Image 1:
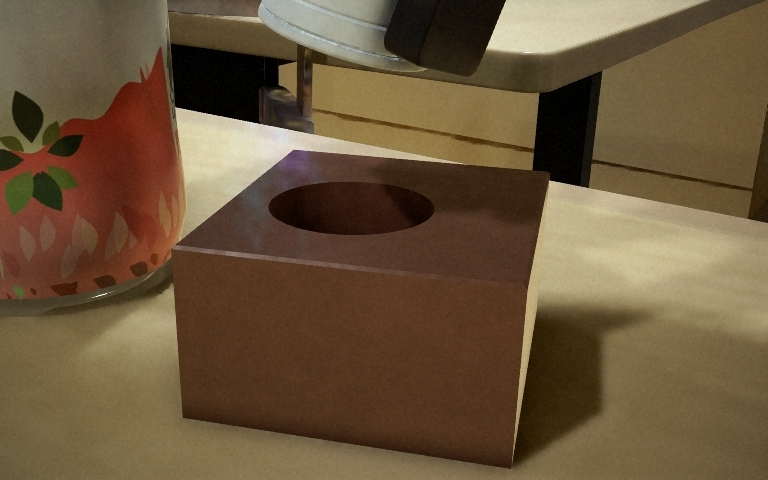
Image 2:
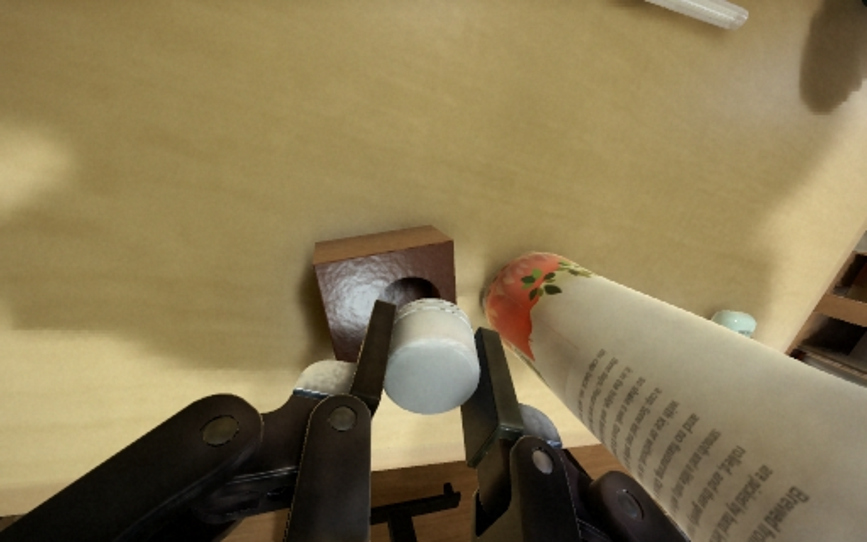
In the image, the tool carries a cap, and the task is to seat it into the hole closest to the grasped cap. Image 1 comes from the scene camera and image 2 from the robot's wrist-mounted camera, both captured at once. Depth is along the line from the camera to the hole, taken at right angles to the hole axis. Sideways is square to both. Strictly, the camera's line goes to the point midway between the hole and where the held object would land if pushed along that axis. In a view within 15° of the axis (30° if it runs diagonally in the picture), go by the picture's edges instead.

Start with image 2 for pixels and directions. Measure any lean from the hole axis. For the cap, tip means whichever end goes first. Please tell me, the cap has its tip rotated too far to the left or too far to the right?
Too far to the right.
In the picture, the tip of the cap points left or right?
right
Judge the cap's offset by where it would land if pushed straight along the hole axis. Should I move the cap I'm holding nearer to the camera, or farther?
I should move it farther.
